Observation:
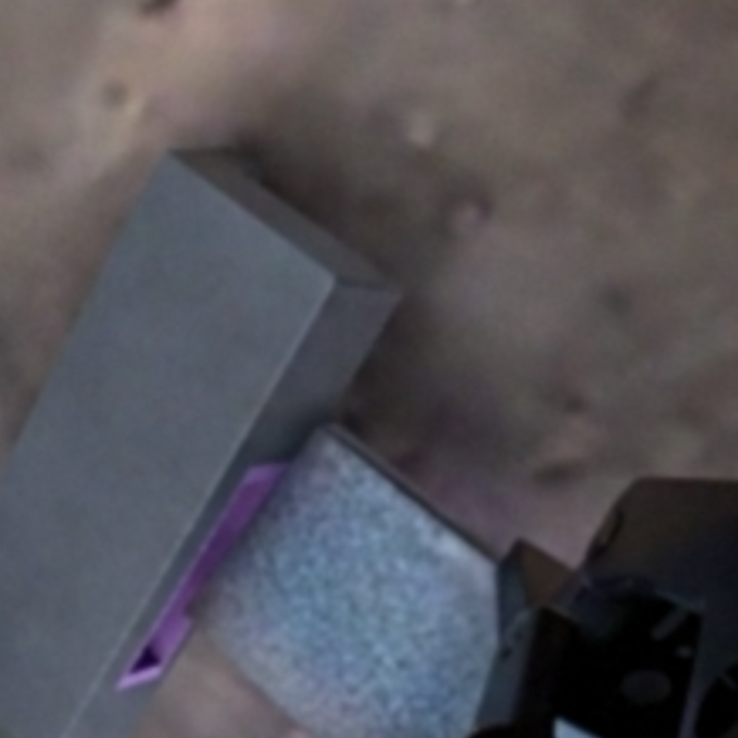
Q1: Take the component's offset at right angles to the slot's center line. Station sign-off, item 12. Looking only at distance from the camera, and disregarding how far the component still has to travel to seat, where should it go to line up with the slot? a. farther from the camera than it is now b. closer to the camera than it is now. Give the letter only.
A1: a
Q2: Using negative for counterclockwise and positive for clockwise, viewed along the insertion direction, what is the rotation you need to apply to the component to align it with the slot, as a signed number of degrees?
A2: -5°
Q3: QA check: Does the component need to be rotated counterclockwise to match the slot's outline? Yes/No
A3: Yes
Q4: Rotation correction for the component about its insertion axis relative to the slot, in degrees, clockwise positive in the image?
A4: -5
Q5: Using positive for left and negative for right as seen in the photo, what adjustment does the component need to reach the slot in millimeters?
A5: +16 mm
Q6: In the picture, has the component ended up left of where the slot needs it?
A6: No
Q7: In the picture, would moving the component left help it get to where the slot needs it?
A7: Yes
